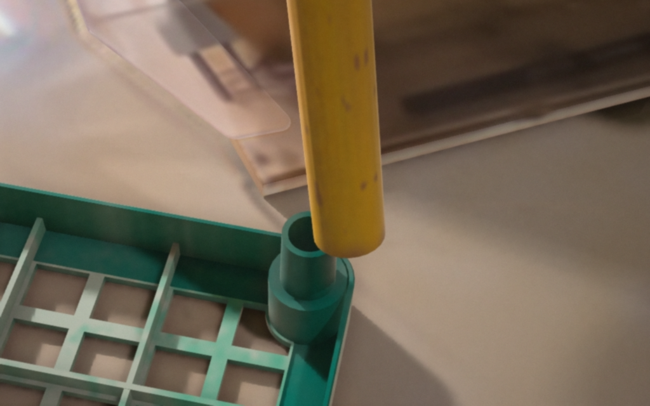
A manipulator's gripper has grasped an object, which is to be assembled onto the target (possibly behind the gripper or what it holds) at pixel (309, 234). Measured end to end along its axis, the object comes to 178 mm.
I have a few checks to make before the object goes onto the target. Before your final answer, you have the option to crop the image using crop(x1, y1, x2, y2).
crop(190, 30, 510, 350)
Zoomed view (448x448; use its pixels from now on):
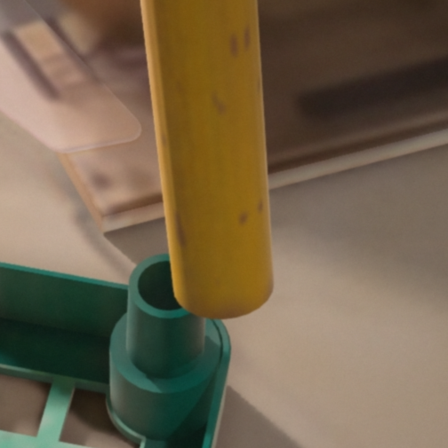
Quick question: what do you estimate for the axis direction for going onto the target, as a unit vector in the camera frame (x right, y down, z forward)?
[-0.03, 0.59, 0.81]
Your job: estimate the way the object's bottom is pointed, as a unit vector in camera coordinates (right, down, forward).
[0.08, 0.77, 0.63]
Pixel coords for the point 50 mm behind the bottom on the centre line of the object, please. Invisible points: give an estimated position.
(204, 69)
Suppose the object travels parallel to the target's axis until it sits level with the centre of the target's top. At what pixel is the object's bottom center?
(222, 299)
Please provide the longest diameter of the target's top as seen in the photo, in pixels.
79 px
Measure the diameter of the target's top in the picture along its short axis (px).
64 px
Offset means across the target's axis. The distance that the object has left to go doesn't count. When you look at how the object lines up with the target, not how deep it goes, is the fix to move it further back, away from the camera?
Yes
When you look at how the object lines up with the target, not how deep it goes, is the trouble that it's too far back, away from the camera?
No
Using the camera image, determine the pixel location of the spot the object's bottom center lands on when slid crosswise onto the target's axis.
(168, 271)
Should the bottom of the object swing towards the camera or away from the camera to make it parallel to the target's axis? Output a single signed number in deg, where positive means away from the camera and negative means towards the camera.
+14
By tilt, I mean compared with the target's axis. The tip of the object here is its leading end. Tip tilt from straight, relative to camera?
14° toward the camera.
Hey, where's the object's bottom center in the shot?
(223, 285)
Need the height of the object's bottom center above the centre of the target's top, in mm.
4.8 mm
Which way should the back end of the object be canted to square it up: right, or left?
It should be canted right.
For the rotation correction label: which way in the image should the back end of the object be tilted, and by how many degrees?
Right, 7°
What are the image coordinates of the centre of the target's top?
(167, 285)
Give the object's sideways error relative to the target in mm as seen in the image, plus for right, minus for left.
+10.9 mm
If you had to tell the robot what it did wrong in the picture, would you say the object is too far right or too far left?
I'd say it's too far right.
